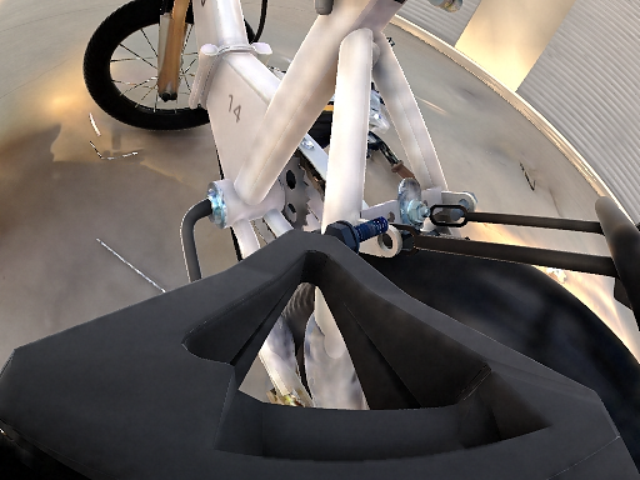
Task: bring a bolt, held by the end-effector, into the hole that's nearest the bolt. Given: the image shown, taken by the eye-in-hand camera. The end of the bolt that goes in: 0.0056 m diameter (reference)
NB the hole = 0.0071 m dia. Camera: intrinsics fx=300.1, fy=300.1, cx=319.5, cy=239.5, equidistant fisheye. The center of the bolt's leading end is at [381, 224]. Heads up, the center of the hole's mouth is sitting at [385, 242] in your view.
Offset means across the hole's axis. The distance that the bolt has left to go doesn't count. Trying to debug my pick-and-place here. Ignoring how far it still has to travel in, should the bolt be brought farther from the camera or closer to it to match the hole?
Farther
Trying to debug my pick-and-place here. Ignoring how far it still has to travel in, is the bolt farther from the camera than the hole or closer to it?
Closer
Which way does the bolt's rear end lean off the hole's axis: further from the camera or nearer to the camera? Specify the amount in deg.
further, 1.1°
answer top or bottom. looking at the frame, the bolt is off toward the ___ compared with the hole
top
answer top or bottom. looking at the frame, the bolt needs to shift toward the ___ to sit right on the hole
bottom
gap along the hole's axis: 0.005 m
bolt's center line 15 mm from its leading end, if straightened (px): [351, 236]
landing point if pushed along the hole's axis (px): [391, 221]
